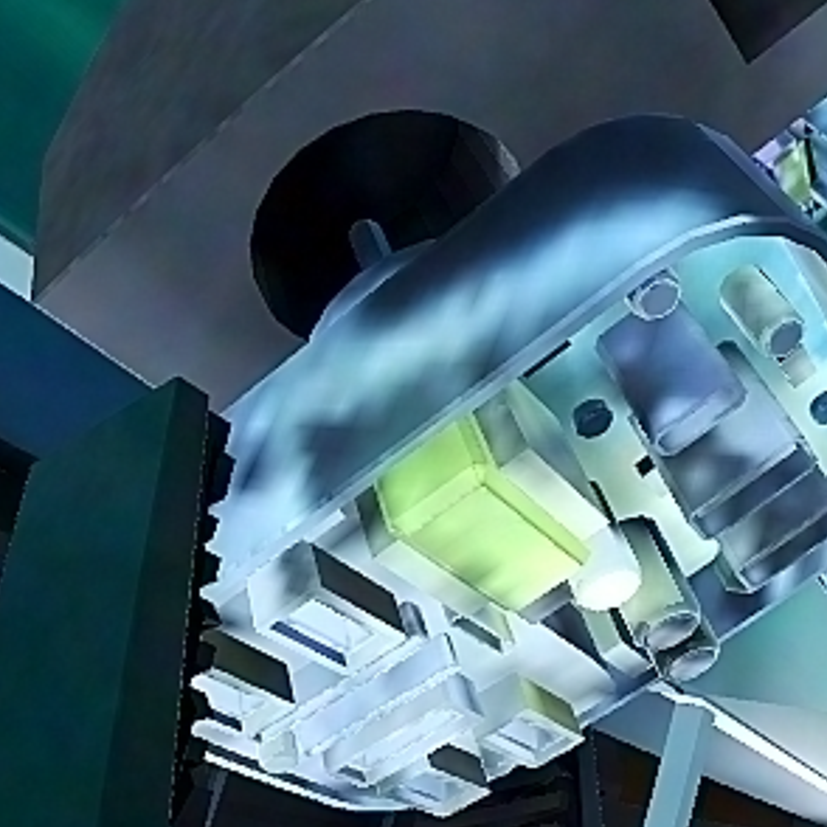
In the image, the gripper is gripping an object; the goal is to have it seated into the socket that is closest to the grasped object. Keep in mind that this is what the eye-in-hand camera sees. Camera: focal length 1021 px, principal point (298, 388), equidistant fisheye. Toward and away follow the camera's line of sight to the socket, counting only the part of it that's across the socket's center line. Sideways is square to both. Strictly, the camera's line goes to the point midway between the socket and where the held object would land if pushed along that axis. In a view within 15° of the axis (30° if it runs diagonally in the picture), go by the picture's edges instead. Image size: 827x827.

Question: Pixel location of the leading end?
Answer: (404, 268)

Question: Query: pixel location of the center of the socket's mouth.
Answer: (393, 240)

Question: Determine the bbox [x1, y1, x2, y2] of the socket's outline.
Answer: [249, 109, 528, 353]

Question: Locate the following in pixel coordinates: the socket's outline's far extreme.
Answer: (437, 340)

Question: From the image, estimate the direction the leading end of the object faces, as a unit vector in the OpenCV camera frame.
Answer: [-0.17, -0.64, 0.75]

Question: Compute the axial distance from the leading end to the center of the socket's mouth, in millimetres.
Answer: 1.1 mm

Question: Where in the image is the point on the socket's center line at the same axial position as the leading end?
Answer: (395, 244)

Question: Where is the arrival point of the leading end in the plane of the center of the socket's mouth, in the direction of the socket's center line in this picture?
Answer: (402, 263)

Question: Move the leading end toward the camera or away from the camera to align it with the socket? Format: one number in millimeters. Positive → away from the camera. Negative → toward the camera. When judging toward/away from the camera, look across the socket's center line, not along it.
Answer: -4.3

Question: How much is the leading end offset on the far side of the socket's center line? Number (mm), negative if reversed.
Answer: +4.3

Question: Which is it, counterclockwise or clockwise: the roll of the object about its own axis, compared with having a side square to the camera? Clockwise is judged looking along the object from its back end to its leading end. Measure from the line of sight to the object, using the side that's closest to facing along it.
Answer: counterclockwise
